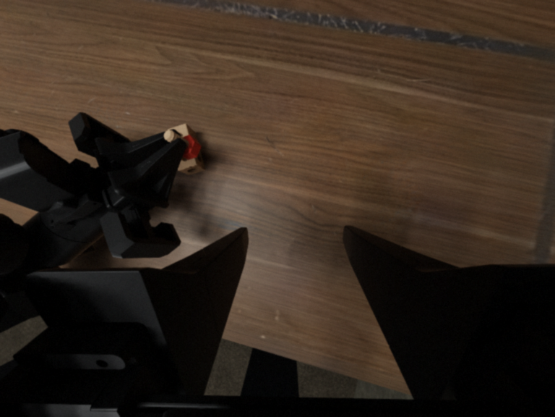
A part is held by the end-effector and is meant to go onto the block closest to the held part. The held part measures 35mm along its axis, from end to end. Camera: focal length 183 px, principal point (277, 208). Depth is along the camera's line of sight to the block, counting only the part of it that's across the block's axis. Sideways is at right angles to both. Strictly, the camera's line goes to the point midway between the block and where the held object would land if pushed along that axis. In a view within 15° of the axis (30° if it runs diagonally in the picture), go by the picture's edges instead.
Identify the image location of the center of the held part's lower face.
(192, 149)
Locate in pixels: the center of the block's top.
(181, 146)
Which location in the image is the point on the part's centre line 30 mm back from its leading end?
(171, 137)
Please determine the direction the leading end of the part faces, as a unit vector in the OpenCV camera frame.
[0.33, 0.16, 0.93]
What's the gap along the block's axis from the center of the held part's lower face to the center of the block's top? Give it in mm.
15.3 mm
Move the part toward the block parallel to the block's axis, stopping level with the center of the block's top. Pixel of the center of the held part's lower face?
(198, 154)
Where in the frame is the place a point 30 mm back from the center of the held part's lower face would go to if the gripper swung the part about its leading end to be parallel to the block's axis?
(178, 139)
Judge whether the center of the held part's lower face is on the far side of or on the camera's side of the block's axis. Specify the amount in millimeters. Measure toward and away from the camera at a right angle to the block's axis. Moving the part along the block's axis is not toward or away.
camera's side, 24.7 mm
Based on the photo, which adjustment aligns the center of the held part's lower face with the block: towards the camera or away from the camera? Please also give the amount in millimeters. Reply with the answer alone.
away, 24.7 mm
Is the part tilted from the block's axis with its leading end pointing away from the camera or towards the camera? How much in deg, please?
towards, 17 degrees
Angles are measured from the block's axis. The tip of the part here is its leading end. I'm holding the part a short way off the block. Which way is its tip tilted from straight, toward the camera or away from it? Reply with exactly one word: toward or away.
toward
